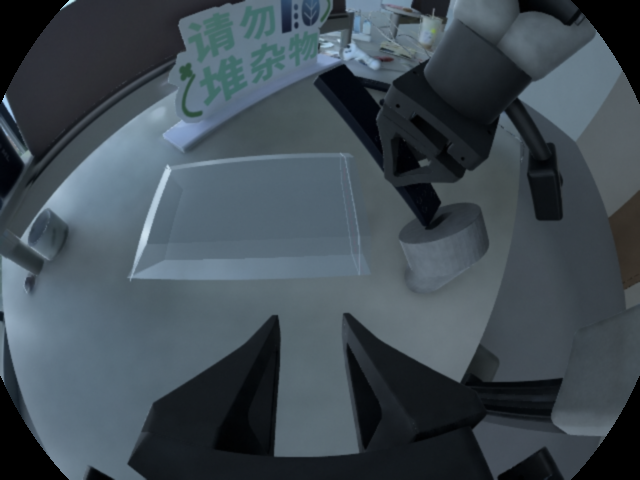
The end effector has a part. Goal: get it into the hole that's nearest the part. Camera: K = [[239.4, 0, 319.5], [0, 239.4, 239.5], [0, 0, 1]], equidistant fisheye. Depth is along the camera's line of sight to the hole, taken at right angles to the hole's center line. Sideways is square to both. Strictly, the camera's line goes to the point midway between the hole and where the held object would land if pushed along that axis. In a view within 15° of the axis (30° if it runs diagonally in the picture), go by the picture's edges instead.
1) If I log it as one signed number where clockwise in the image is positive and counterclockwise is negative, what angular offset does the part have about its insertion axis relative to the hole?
-6°
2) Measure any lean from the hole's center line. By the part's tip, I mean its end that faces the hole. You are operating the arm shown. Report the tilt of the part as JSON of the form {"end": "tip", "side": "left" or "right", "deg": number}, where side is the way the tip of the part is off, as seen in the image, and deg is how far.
{"end": "tip", "side": "right", "deg": 9}
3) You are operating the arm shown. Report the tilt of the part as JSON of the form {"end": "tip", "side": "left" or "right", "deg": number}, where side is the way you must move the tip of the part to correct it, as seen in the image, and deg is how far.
{"end": "tip", "side": "left", "deg": 9}
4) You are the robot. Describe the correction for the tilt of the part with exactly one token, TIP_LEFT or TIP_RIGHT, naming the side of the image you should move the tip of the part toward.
TIP_LEFT
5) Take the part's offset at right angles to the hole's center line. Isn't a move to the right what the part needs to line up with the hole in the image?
Yes
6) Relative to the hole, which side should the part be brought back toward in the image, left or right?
Right
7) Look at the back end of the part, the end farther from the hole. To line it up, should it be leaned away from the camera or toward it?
Away
